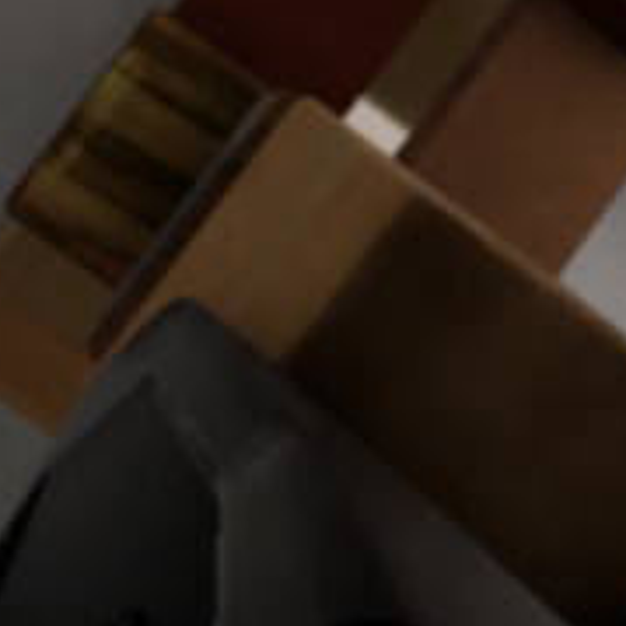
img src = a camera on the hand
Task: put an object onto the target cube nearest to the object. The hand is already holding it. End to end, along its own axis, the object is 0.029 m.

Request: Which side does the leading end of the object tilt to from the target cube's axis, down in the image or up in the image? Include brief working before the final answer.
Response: Leading end at (331, 330)
20 mm back along its center line: (402, 452)
If it were straight, that would be at (371, 393)
The difference has a component of 62.4 px down in the image
At about 15.55 px/mm, that's 62.4 / 15.55 = 4.0 mm
Its back end leans asin(4.0 / 20) = 12° that way, so its leading end points up in the image
Final answer: Up

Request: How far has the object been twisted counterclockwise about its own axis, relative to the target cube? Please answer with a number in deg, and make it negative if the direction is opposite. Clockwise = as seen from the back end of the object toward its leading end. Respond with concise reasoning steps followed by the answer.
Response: Across its leading end, its midline runs from (226, 469) to (437, 190)
Matched to the target cube, that would run from (224, 467) to (439, 192)
So it's rolled about 1° counterclockwise
Final answer: 1

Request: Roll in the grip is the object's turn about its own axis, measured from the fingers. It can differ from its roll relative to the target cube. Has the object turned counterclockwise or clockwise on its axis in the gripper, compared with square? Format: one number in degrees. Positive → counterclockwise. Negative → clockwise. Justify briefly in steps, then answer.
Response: Across its leading end, its midline runs from (226, 469) to (437, 190)
Square in the fingers, that would run from (228, 470) to (435, 189)
So it's rolled about 1° clockwise
Final answer: -1

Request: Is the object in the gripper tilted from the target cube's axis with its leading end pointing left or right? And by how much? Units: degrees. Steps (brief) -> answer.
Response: Leading end at (331, 330)
20 mm back along its center line: (402, 452)
If it were straight, that would be at (371, 393)
The difference has a component of 31.7 px right
At about 15.37 px/mm, that's 31.7 / 15.37 = 2.1 mm
Its back end leans asin(2.1 / 20) = 6° that way, so its leading end points left
Final answer: Left, 6°

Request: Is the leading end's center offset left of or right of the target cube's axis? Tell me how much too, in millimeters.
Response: Right, 0.6 mm

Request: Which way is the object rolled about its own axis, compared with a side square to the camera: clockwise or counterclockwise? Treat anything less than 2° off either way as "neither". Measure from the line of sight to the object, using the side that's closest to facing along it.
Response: Counterclockwise
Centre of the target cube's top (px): (316, 314)
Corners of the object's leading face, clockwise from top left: (300, 89), (560, 281), (359, 545), (79, 383)
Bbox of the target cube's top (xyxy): [79, 82, 539, 543]
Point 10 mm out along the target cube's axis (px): (330, 337)
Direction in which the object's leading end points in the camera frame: [-0.23, -0.21, 0.95]

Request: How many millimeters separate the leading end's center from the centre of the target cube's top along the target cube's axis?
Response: Hard to tell from nearly end-on: probably 1 to 12 mm. A look from the side would settle it.
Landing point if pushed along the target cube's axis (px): (322, 316)
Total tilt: 13°
